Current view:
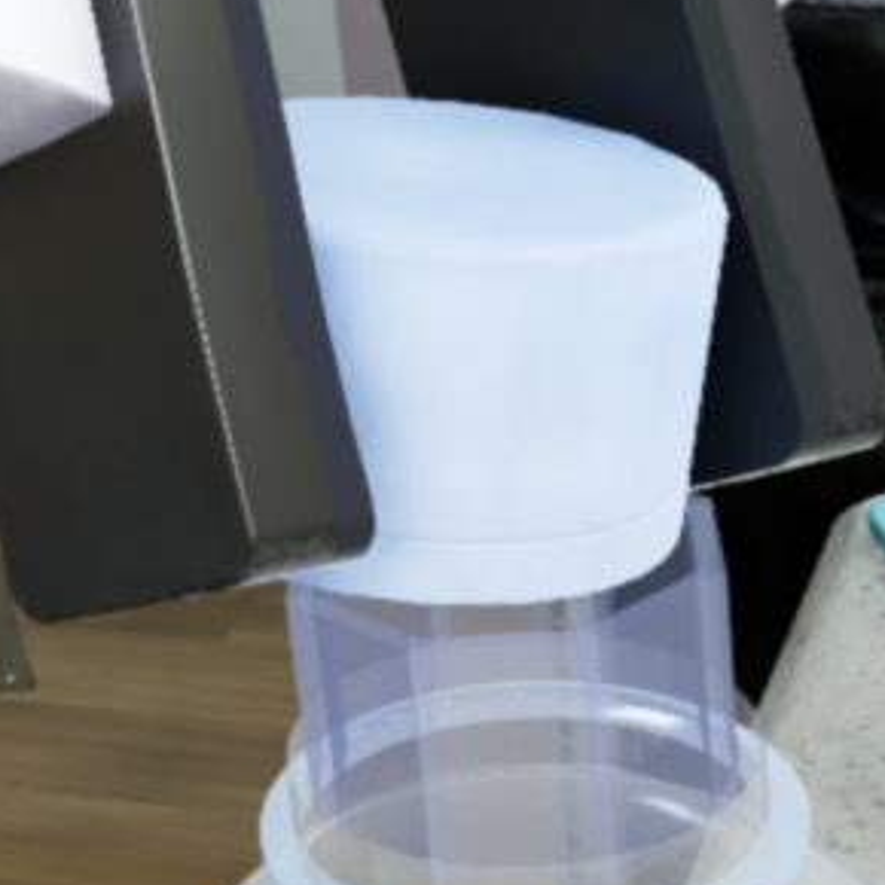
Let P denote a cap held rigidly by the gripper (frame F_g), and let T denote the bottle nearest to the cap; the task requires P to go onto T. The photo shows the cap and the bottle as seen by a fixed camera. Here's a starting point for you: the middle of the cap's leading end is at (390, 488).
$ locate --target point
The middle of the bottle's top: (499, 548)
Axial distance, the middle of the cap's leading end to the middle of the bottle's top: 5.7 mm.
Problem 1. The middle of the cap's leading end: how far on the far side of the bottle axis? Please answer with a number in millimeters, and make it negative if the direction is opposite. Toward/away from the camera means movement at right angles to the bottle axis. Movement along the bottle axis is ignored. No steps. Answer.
-3.0

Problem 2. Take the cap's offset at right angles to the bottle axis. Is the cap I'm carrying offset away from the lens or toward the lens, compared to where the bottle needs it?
It's offset toward the lens.

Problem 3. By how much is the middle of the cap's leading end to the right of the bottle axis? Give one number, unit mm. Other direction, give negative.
-5.4

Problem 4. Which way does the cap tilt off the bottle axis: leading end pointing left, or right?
Left

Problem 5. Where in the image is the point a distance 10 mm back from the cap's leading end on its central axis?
(411, 315)

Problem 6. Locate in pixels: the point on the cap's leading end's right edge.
(679, 516)

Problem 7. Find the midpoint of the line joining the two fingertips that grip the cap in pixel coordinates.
(460, 540)

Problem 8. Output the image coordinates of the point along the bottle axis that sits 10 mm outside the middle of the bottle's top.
(482, 384)

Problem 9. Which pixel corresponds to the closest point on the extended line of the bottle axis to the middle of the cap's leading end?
(489, 456)

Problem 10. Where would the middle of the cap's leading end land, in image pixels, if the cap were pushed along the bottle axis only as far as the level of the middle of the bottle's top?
(401, 580)

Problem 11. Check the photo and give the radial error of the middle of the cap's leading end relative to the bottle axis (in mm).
6.2
